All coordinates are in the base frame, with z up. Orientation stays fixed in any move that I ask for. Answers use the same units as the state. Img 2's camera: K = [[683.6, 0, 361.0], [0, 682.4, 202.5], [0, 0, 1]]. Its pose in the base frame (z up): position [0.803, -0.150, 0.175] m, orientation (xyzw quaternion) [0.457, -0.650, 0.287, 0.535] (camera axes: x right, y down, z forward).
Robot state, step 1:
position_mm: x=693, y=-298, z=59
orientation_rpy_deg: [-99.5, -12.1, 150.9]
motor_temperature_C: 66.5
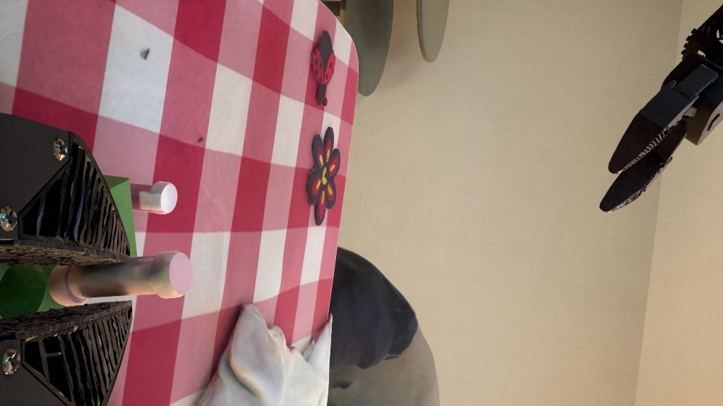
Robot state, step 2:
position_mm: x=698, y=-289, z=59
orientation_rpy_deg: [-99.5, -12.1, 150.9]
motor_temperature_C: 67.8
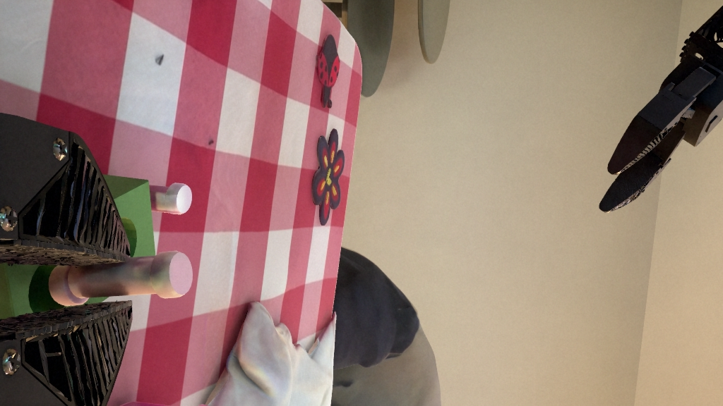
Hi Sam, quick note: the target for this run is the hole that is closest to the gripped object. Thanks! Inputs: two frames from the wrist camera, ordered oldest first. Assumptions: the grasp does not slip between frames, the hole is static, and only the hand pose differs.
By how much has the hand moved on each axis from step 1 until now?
x=5, y=9, z=0
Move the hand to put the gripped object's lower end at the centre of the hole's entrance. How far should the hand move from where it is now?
x=-1, y=1, z=-4
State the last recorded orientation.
[-99.5, -12.1, 150.9]
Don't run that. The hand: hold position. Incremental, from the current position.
x=0, y=0, z=0
